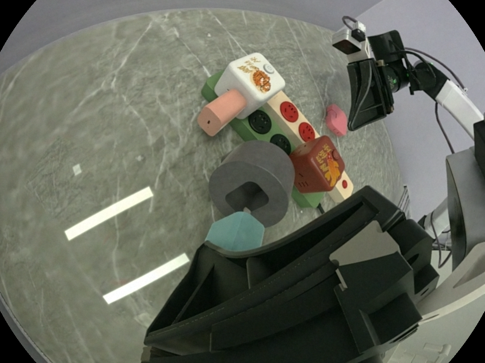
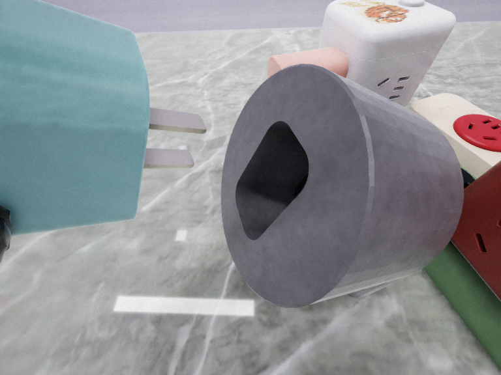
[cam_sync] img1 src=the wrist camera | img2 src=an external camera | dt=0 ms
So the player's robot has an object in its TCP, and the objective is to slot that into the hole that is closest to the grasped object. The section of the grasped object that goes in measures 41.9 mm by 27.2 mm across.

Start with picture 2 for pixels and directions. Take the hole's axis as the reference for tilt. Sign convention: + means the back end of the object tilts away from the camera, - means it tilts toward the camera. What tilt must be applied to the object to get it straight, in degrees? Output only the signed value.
+6
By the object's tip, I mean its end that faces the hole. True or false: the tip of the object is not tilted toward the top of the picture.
False
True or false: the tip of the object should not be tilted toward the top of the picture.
True
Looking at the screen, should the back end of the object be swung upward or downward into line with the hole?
upward
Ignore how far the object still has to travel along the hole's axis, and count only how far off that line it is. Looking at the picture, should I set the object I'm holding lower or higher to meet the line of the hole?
lower
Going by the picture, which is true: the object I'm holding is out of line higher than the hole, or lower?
higher
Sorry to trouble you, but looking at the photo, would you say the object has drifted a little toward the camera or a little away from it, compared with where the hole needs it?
toward
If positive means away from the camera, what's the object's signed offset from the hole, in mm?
-5.2 mm
